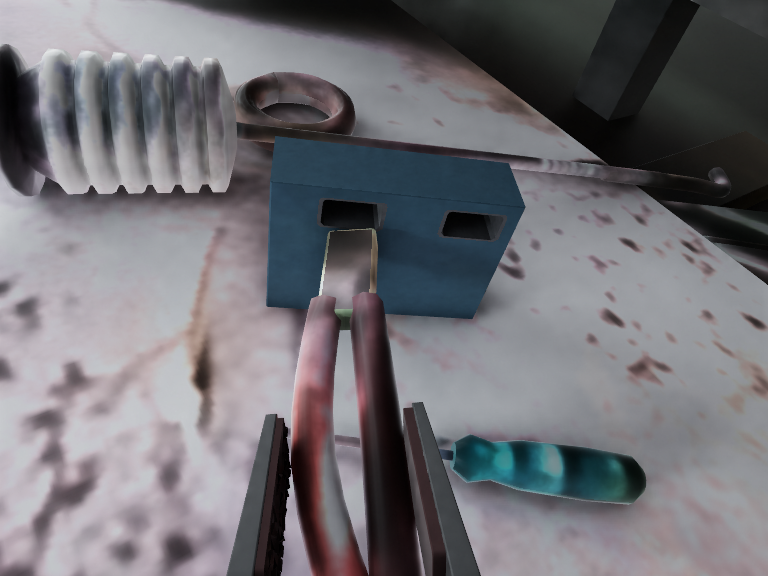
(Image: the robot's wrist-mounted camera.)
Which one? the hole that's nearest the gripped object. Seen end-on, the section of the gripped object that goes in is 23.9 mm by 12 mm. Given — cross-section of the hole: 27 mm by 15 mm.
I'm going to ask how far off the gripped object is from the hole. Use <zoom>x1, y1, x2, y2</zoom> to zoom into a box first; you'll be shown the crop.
<zoom>250, 170, 480, 400</zoom>
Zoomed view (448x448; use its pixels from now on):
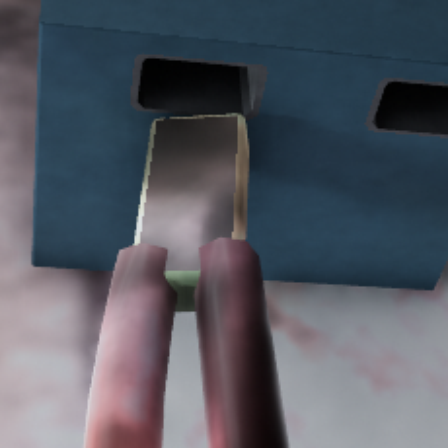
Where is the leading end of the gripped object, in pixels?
[197, 132]
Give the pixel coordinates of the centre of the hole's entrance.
[198, 88]
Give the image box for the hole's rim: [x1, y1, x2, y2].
[136, 56, 261, 117]
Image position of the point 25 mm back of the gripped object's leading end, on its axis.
[199, 202]
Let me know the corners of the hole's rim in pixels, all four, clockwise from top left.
[142, 56], [261, 68], [250, 117], [136, 107]
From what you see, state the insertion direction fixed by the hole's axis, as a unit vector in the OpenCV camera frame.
[-0.07, -0.74, 0.67]
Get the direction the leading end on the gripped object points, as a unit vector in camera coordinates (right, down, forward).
[-0.06, -0.69, 0.72]
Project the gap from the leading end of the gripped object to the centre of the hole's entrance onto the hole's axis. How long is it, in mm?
2.7 mm
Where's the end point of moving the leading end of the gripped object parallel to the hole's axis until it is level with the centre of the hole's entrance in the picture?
[197, 124]
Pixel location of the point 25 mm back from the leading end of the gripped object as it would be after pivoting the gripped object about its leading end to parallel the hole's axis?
[201, 209]
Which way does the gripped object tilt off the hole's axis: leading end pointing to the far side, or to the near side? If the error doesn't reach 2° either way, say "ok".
Far side
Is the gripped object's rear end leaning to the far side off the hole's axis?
No
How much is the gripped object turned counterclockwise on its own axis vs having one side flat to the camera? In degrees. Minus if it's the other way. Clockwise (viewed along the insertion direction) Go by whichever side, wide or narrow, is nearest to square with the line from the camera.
6
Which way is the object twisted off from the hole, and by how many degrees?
Counterclockwise, 15°
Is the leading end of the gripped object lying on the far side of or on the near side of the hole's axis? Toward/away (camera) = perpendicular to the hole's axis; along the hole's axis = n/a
Far side
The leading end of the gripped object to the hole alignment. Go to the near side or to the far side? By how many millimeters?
11.3 mm to the near side
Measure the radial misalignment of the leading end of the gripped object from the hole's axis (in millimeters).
11.3
